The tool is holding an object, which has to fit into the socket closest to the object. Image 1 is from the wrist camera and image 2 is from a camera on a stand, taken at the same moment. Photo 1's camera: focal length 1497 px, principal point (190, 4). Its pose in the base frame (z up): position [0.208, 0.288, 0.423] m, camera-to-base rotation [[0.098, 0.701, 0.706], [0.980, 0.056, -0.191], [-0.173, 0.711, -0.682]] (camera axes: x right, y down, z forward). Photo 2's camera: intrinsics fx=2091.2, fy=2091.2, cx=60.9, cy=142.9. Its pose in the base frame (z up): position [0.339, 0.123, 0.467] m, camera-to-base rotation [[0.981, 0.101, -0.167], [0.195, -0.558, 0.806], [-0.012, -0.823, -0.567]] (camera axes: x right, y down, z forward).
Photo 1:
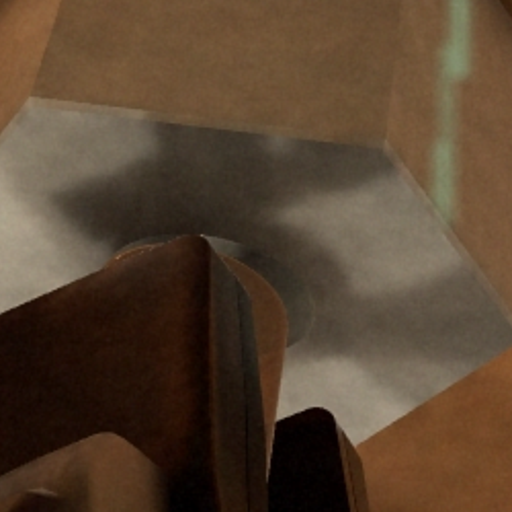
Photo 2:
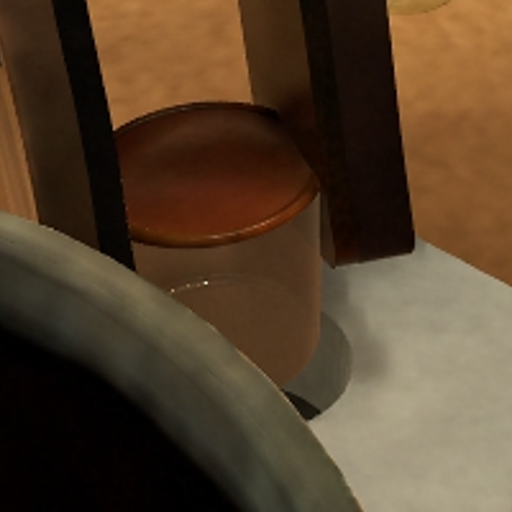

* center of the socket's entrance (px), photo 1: (208, 297)
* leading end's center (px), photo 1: (190, 305)
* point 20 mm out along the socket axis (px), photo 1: (169, 499)
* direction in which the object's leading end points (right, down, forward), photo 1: [0.18, -0.63, 0.75]
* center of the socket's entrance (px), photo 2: (240, 357)
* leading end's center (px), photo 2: (216, 343)
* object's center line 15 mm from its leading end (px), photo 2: (203, 203)
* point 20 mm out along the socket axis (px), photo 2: (249, 172)
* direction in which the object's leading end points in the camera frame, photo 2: [0.11, 0.83, 0.55]
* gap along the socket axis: 2 mm
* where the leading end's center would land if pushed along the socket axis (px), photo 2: (216, 362)
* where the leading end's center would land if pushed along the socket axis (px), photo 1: (194, 284)
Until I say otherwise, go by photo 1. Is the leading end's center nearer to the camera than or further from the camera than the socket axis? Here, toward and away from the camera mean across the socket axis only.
nearer
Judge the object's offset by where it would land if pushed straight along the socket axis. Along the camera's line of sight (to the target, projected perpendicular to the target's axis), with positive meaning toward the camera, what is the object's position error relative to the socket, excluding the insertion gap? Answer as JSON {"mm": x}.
{"mm": 2}
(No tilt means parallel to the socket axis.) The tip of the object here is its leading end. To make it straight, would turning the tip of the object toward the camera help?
Yes
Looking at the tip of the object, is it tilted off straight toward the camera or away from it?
Away
